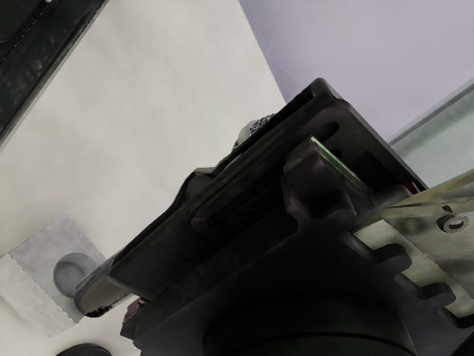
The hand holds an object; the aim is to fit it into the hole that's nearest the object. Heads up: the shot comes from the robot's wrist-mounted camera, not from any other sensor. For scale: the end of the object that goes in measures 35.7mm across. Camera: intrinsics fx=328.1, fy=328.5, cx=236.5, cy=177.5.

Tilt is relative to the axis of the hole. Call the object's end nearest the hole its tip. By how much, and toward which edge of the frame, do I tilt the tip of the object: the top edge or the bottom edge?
3° toward the top edge
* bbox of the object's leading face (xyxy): [72, 275, 114, 318]
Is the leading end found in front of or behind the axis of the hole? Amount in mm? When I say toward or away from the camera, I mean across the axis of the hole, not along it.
1 mm behind
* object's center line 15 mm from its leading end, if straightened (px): (103, 290)
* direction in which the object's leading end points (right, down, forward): [-0.67, 0.50, 0.55]
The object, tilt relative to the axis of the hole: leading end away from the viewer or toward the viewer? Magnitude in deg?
3° away
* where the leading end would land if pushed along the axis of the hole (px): (91, 297)
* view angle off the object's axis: 27°
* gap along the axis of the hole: 5 mm
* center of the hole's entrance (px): (77, 274)
